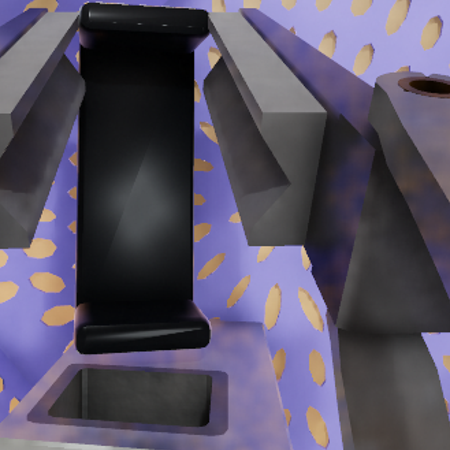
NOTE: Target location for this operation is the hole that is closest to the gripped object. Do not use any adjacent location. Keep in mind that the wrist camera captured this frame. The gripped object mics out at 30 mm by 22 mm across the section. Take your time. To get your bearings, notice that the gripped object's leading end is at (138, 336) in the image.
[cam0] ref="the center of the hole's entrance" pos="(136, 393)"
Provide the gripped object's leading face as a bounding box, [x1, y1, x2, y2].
[73, 319, 212, 359]
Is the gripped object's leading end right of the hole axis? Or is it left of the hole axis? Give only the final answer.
right
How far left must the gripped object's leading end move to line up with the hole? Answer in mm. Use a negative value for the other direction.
+0.6
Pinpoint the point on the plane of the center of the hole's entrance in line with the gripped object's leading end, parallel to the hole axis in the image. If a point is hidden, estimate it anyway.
(138, 367)
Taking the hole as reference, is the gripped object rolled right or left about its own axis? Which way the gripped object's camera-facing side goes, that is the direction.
right
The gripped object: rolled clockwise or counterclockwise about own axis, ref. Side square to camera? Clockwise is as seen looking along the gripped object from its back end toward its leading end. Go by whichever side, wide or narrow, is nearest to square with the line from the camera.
counterclockwise
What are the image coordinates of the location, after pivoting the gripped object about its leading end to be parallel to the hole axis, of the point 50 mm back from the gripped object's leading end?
(138, 124)
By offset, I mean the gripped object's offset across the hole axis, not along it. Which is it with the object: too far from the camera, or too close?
Too far from the camera, 13.4 mm.
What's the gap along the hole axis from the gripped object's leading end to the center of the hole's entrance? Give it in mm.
7.0 mm
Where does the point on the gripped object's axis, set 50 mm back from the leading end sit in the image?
(140, 124)
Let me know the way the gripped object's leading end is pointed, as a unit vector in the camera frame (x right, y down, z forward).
[-0.01, 1.00, -0.05]
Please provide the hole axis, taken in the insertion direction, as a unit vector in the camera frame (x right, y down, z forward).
[0.01, 1.00, -0.07]
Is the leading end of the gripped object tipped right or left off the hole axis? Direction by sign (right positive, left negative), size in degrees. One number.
-1
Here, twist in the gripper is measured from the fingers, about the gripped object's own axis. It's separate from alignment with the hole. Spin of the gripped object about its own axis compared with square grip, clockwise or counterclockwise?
counterclockwise
